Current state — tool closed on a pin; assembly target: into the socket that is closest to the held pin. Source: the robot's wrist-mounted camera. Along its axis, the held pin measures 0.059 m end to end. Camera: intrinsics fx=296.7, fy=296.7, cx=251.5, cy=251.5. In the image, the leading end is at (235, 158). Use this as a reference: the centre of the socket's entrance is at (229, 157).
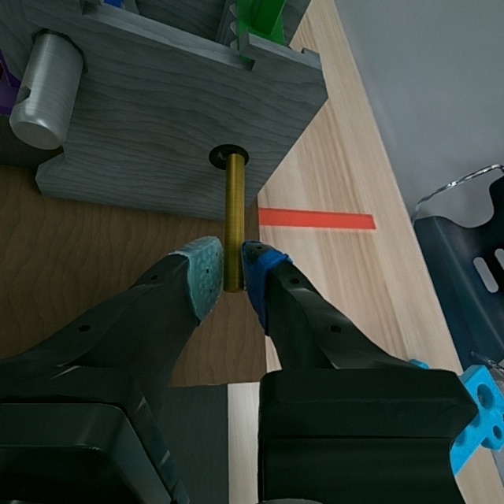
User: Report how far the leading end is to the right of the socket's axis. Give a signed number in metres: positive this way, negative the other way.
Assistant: 0.0027

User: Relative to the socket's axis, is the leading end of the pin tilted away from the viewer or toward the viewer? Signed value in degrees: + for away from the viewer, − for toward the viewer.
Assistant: -3.2

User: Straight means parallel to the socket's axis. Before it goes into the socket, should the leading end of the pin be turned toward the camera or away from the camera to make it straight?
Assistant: away

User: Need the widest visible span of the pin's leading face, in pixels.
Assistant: 18

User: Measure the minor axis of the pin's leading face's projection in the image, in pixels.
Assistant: 11

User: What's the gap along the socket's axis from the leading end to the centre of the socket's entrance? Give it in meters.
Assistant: 0.0008 m

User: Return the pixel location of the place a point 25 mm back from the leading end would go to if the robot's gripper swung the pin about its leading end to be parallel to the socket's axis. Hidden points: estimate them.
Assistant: (235, 207)

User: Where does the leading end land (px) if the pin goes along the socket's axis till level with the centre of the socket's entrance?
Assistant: (235, 156)

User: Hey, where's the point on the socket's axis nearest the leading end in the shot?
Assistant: (229, 159)
